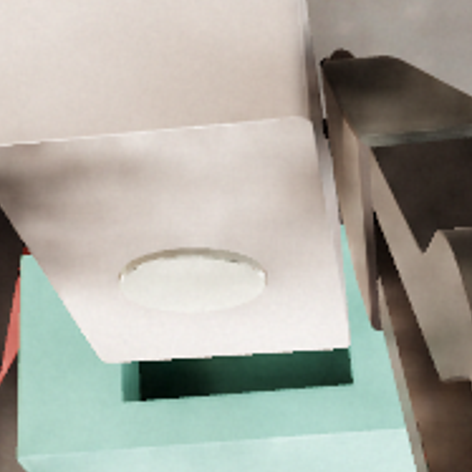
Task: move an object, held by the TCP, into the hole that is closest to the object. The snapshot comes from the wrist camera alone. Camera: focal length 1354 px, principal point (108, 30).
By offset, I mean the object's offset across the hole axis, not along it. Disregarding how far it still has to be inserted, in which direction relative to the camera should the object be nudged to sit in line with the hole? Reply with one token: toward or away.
away
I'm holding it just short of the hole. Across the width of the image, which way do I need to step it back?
To the left.
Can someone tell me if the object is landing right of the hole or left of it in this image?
It's landing right of it.
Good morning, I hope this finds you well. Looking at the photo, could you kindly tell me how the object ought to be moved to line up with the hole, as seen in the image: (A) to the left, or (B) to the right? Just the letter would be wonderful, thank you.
A
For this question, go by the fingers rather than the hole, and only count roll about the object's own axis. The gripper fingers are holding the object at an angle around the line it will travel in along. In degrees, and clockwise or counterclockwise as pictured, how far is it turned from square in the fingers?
2 degrees, clockwise
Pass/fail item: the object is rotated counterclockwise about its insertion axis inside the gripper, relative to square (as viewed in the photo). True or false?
False
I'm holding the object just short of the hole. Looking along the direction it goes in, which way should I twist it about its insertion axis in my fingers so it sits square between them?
Counterclockwise
